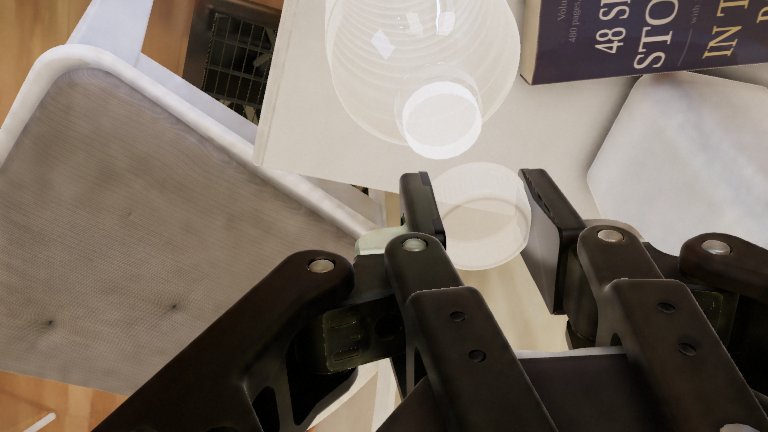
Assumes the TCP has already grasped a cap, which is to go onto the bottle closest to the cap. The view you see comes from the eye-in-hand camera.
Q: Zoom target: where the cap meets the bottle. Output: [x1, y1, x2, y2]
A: [330, 50, 560, 280]
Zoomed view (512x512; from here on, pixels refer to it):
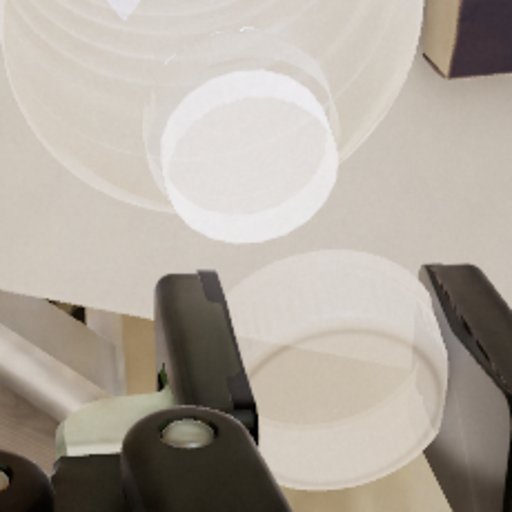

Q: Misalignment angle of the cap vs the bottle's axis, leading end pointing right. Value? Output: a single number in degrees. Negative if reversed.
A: 1

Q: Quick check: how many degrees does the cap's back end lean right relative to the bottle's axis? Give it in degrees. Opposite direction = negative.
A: -1

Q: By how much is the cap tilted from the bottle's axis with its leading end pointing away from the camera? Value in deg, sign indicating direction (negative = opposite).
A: 0

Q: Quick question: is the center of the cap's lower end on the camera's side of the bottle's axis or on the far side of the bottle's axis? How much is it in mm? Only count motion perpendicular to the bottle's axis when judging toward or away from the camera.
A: far side, 9.5 mm

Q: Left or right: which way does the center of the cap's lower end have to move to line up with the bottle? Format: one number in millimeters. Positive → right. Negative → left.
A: -2.2

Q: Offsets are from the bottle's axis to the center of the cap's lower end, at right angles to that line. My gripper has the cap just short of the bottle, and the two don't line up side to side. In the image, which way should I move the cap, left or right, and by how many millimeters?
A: Left, 2.2 mm

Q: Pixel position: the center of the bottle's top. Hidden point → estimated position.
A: [252, 173]

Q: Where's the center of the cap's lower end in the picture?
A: [319, 345]

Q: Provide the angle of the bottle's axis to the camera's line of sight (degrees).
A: 34 degrees

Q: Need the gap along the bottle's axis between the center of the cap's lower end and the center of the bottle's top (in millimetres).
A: 24.1 mm

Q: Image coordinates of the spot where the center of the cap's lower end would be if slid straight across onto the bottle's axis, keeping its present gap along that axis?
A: [283, 289]

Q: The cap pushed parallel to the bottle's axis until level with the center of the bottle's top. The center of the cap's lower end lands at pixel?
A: [285, 227]
